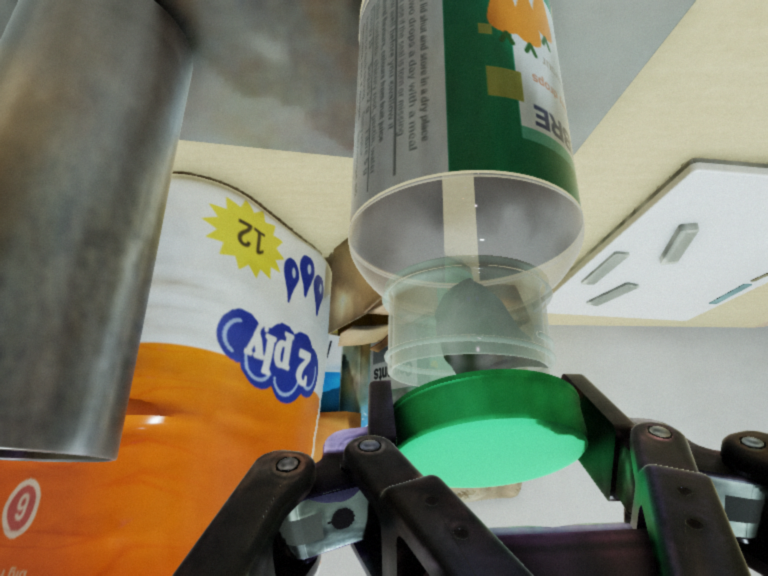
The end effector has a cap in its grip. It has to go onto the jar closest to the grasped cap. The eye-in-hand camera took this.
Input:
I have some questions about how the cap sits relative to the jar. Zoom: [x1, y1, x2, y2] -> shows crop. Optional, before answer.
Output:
[260, 266, 570, 576]
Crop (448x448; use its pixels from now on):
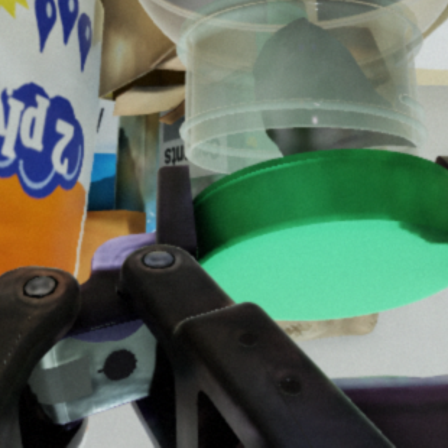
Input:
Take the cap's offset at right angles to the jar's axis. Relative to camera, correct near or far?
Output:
Near
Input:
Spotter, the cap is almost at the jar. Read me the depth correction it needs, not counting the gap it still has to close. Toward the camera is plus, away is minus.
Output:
+2.9 mm
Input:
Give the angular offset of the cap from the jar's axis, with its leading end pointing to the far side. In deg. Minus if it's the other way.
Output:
15
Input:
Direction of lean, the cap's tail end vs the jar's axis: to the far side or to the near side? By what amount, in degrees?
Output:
Near side, 15 degrees
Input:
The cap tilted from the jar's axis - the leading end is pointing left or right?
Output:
Left
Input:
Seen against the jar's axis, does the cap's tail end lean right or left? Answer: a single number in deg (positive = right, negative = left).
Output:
6
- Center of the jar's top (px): (301, 156)
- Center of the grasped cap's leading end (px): (320, 216)
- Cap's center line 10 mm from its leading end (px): (327, 261)
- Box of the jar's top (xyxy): [184, 125, 424, 179]
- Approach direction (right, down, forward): [0.02, -0.92, 0.38]
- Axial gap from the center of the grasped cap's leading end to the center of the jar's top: 12.5 mm
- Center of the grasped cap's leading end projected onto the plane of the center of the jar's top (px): (317, 159)
